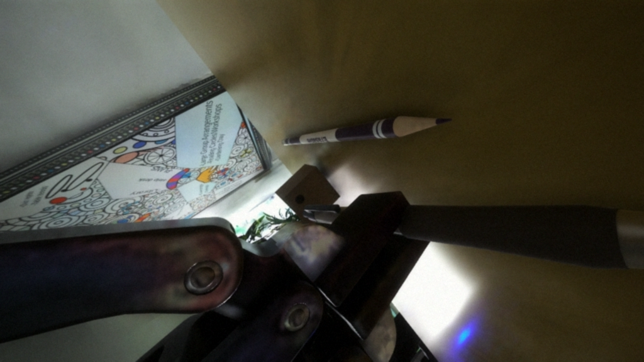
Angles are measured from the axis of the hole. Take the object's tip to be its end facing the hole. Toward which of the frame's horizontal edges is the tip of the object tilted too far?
Toward the bottom edge
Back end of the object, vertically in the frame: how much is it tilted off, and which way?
15°, up
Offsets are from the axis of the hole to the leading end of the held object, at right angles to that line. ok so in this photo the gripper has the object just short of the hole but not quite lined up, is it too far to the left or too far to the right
too far to the left
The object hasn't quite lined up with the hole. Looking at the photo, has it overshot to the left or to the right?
It has overshot to the left.
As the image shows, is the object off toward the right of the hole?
No
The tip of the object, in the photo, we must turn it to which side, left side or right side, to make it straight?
right
